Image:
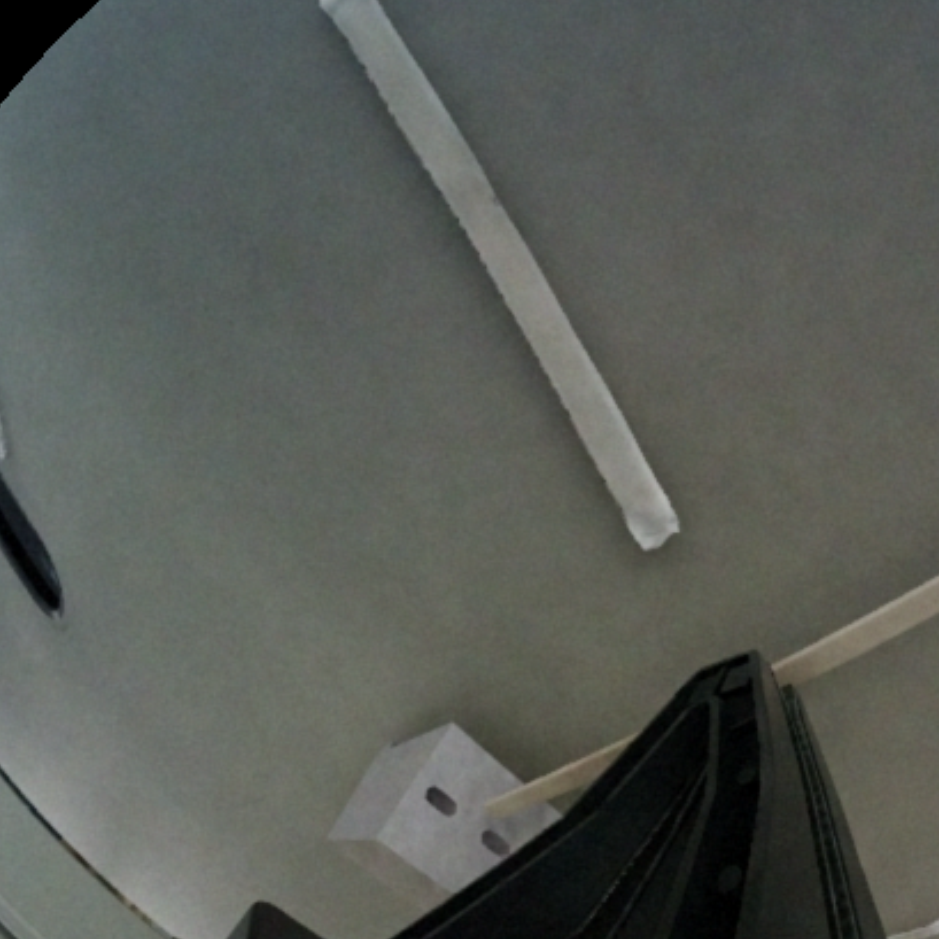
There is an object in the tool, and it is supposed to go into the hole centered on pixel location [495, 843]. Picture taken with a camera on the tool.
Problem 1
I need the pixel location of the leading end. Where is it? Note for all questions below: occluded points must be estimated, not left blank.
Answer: [488, 812]
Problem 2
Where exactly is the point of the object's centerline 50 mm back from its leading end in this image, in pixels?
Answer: [651, 740]
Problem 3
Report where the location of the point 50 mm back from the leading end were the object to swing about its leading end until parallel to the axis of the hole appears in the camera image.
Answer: [634, 789]
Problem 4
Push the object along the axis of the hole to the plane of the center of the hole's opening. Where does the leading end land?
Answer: [479, 813]
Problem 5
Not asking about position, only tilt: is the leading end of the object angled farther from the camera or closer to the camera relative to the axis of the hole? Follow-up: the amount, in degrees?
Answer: Closer, 8.6 degrees
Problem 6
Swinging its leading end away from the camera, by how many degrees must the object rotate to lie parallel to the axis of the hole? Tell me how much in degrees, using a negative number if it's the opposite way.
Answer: 8.6
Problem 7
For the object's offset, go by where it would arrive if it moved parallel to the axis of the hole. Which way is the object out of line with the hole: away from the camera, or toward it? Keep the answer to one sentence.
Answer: It is out of line toward the camera.
